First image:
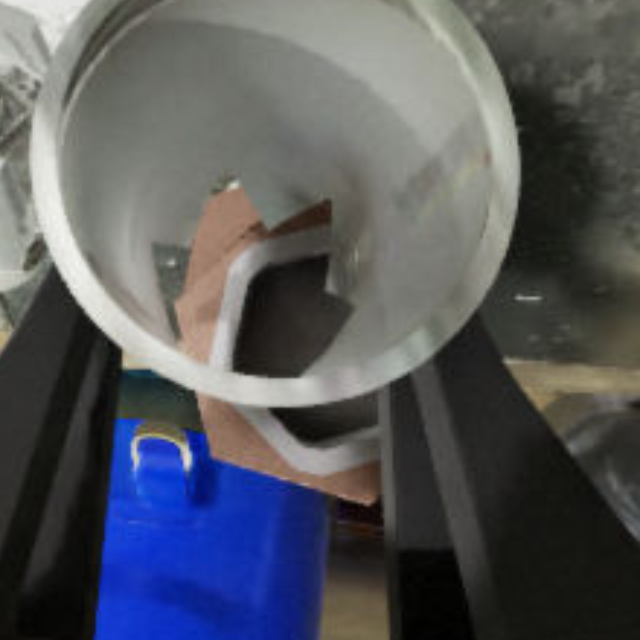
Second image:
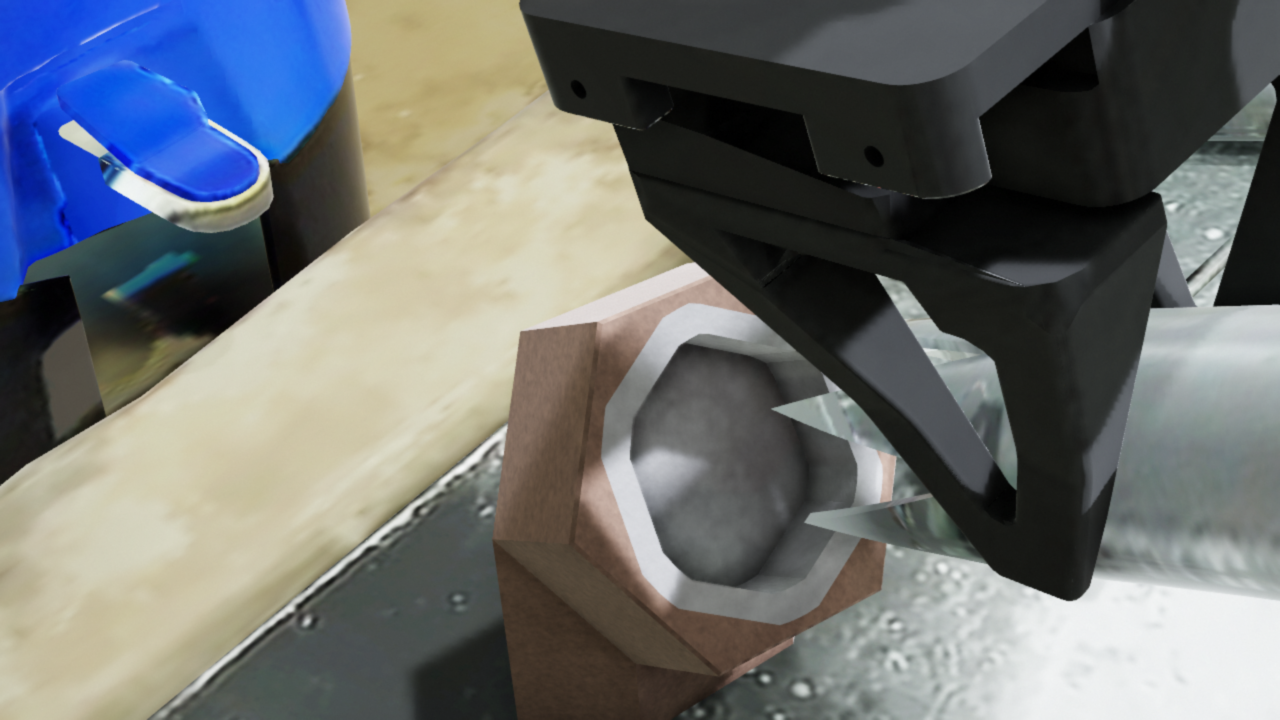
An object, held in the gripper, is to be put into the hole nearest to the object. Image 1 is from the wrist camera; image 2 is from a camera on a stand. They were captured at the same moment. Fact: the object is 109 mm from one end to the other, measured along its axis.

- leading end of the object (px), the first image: [246, 309]
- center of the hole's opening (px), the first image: [327, 345]
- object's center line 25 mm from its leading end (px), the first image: [247, 294]
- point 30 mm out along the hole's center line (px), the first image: [348, 345]
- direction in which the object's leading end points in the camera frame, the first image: [0.07, 0.17, 0.98]
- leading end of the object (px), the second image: [863, 431]
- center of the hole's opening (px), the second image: [746, 460]
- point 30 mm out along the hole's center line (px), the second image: [859, 459]
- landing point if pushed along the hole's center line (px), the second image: [840, 431]
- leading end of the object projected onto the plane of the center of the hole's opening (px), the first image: [245, 311]
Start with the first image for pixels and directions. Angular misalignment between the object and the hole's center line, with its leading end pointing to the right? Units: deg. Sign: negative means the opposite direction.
1
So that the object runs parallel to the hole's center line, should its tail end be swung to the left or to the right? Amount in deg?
1° right
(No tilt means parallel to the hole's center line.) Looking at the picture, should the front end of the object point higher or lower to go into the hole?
higher
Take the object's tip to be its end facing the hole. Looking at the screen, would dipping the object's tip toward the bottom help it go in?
No
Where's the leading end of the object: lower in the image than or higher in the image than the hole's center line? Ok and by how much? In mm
7.5 mm higher
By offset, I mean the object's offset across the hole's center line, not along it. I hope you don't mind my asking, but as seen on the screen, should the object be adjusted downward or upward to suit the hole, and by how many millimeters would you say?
Downward, 7.5 mm
